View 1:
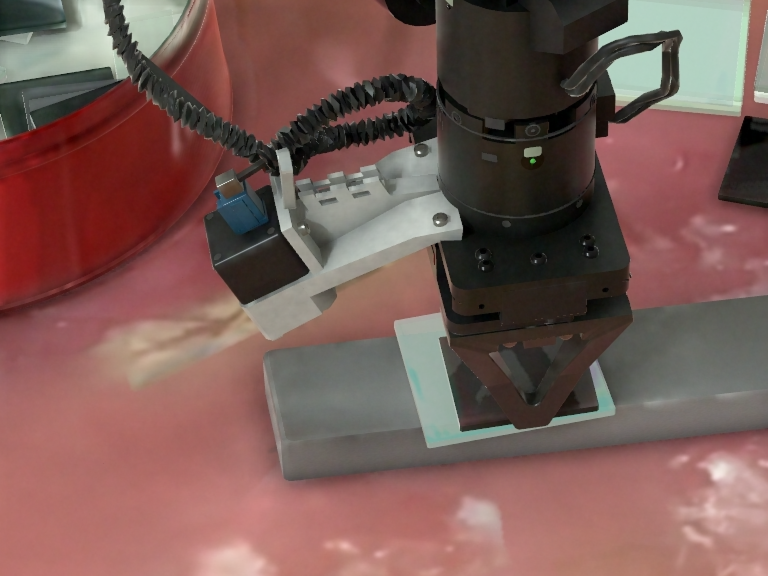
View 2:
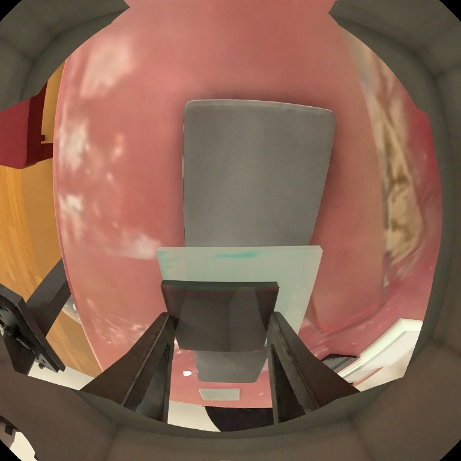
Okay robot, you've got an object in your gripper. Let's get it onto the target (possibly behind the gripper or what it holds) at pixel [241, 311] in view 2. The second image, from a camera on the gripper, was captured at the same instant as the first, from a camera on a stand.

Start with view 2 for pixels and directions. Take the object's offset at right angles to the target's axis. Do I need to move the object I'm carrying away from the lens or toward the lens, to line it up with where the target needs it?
I need to move it toward the lens.
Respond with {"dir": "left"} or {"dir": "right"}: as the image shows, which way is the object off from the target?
{"dir": "left"}
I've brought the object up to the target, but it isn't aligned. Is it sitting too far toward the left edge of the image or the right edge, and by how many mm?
The left edge, 10 mm
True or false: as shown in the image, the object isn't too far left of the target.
False
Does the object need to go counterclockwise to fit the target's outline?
Yes
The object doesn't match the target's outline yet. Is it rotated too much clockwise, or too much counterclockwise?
It's rotated too much clockwise.
